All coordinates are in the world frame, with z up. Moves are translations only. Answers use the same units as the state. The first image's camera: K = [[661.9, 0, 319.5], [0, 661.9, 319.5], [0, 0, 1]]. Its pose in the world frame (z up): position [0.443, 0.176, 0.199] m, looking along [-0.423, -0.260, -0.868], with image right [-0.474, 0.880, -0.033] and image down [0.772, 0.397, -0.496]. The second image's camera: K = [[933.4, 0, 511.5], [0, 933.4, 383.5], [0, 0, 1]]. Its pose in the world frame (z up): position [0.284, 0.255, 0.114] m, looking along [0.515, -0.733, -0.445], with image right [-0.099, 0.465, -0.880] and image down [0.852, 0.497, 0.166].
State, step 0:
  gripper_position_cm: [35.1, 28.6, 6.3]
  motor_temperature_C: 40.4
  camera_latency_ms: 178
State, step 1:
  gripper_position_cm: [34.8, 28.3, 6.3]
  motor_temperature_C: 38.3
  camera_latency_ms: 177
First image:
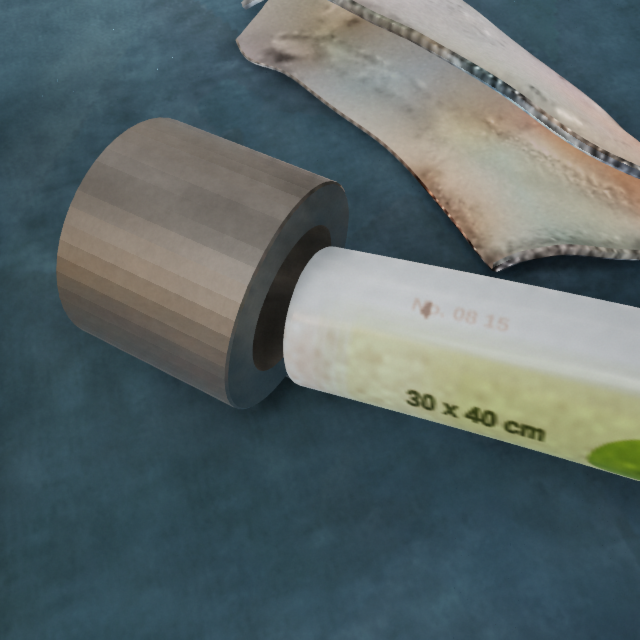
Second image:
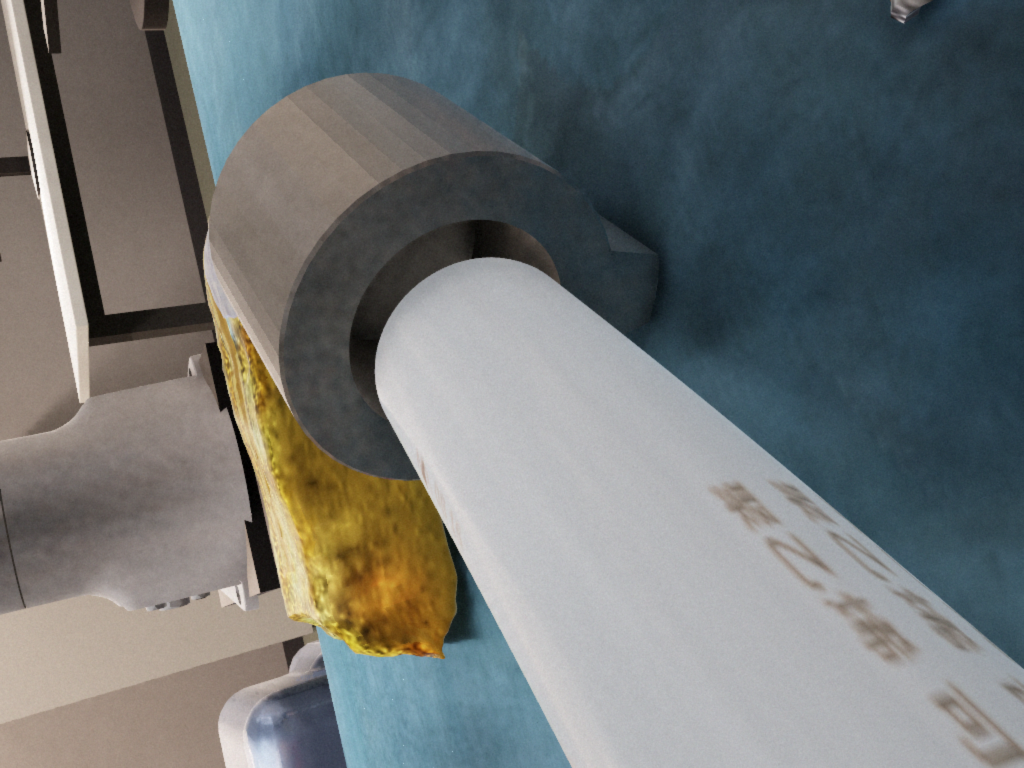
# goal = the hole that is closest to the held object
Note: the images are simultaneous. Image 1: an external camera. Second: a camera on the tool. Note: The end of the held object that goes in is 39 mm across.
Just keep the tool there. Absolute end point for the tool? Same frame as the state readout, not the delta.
[34.8, 28.3, 6.3]
